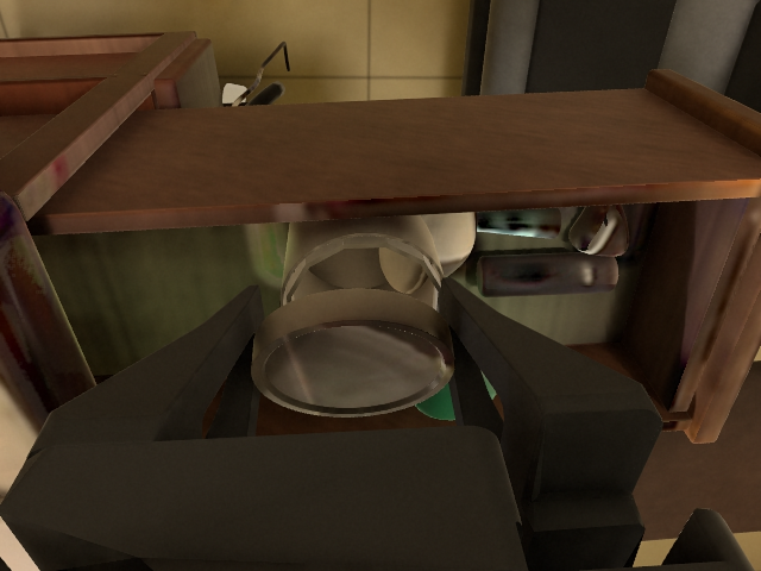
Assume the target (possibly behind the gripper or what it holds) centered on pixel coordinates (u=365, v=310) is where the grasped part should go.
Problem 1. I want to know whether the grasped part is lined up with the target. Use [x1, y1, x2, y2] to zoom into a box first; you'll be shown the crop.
[170, 200, 510, 540]
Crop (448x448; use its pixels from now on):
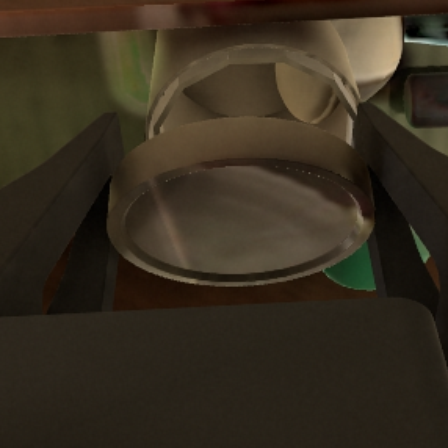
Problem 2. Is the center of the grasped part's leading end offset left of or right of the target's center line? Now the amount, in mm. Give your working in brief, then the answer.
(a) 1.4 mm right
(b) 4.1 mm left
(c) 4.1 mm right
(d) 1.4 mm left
Leading end at [241, 192], target at [257, 145]
Gap along the axis ≈ 16.0 mm
Pushed straight on, it lands at [239, 146]
Its miss has a component of 18.5 px left
Scale that way ≈ 4.47 px/mm
Offset = 18.5 / 4.47 = 4.1 mm
Answer: b
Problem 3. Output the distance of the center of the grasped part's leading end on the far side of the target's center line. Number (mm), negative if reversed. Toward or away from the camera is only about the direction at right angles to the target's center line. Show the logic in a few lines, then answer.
Leading end at [241, 192], target at [257, 145]
Gap along the axis ≈ 16.0 mm
Pushed straight on, it lands at [239, 146]
Its miss has a component of 1.0 px toward the camera
Scale that way ≈ 3.59 px/mm
Offset = 1.0 / 3.59 = 0.3 mm
Answer: -0.3
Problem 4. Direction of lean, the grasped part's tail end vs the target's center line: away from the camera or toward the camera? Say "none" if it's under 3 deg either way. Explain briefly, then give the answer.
Leading end at [241, 192]
10 mm back along its center line: [243, 236]
If it were straight, that would be at [243, 225]
The difference has a component of 12.3 px away from the camera
At about 3.77 px/mm, that's 12.3 / 3.77 = 3.3 mm
Its tail end leans asin(3.3 / 10) = 19° that way, so its leading end points toward the camera
Answer: Away
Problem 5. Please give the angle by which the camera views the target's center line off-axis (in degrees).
37 deg
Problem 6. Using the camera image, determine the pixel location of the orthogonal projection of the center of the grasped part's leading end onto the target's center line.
[261, 192]
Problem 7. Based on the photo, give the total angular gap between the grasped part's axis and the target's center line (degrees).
19 deg
